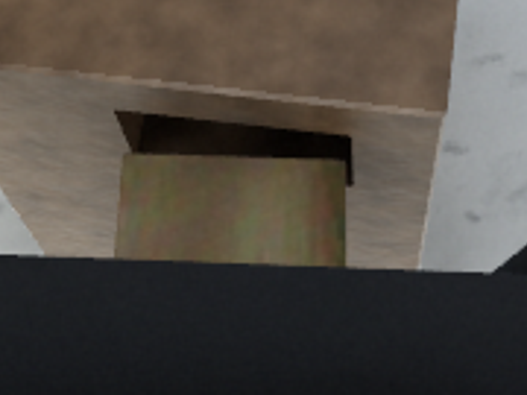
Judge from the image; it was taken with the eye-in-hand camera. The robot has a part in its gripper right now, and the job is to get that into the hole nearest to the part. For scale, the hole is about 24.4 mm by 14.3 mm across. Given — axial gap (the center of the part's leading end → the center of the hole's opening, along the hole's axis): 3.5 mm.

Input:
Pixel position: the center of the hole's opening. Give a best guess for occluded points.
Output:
(238, 149)
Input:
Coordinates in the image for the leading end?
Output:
(235, 180)
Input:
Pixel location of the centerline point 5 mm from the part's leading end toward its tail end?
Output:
(233, 225)
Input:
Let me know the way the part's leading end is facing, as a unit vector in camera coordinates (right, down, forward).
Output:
[0.01, -0.89, 0.45]
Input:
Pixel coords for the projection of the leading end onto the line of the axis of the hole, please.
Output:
(232, 180)
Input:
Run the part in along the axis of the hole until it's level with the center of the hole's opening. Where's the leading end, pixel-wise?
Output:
(240, 149)
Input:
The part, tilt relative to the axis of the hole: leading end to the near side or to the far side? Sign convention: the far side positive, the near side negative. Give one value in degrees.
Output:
5
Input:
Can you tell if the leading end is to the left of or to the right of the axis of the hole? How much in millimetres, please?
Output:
right, 0.2 mm
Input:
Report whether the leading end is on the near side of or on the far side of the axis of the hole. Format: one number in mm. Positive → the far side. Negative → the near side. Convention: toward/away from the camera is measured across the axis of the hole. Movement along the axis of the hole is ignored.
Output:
-0.1
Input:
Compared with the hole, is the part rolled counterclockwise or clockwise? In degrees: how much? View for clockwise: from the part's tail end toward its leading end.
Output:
clockwise, 4 degrees
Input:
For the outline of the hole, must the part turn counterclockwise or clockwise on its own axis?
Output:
counterclockwise
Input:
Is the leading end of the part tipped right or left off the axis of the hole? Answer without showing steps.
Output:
left
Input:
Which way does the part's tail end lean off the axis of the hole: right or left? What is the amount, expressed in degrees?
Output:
right, 7 degrees
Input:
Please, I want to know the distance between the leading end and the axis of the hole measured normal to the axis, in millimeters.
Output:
0.3 mm
